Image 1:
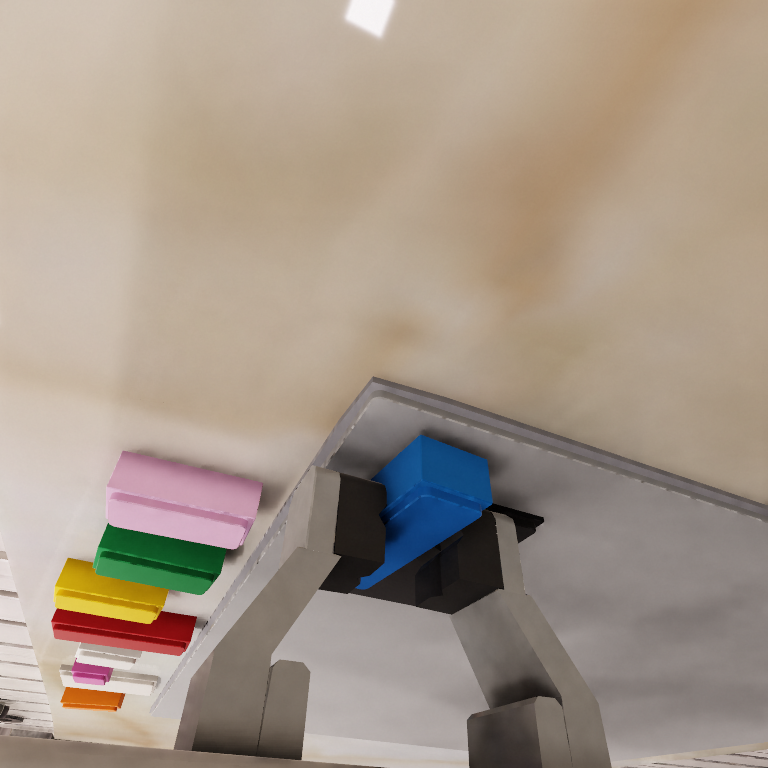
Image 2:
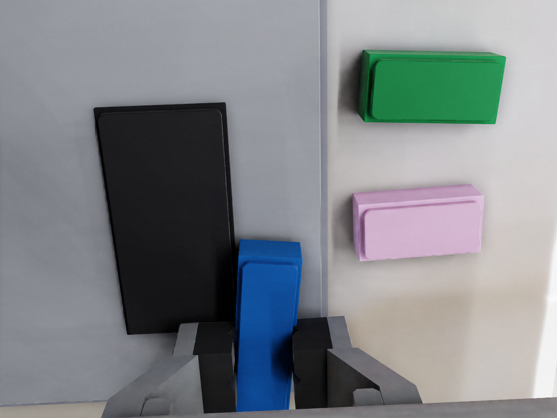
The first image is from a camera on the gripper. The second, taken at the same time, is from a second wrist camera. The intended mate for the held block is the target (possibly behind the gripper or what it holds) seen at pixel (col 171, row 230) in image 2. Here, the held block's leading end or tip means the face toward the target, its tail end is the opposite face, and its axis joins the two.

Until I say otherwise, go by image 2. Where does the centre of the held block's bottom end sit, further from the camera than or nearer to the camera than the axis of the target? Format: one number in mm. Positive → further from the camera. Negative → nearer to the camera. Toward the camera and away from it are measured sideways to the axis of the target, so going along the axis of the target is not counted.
+23
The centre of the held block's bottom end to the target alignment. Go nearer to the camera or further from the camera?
nearer
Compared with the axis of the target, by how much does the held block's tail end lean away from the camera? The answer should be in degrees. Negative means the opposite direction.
0
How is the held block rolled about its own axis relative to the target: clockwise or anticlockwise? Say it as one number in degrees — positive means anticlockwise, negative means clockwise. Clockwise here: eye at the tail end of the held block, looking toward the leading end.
-6
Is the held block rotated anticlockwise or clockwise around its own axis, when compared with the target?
clockwise
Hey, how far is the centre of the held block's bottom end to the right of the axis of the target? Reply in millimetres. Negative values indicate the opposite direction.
+28
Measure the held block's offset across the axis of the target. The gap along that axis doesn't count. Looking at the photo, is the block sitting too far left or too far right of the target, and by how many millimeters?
Too far right, 28 mm
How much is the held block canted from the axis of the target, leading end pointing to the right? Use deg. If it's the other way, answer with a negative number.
0
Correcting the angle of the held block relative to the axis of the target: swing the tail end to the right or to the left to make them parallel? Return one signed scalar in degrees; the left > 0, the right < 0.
0
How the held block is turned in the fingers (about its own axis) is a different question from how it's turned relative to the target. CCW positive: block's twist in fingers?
-6°
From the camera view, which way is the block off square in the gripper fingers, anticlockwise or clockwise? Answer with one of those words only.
clockwise
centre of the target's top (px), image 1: [423, 564]
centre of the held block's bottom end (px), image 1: [390, 500]
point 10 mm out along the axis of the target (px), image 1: [424, 601]
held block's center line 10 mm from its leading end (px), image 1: [389, 543]
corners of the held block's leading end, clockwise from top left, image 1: [312, 532], [420, 434], [488, 460], [368, 547]
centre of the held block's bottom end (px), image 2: [264, 319]
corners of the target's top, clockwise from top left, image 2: [95, 113], [221, 108], [237, 330], [128, 335]
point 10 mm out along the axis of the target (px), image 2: [165, 246]
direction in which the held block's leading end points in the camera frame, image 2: [-0.02, -0.37, 0.93]
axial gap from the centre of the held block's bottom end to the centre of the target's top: 0 mm
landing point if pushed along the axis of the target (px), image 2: [264, 319]
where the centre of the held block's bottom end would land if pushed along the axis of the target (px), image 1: [390, 499]
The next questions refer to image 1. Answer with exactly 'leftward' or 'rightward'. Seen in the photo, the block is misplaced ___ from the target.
leftward
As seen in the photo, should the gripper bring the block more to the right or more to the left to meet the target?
It should bring it more to the right.
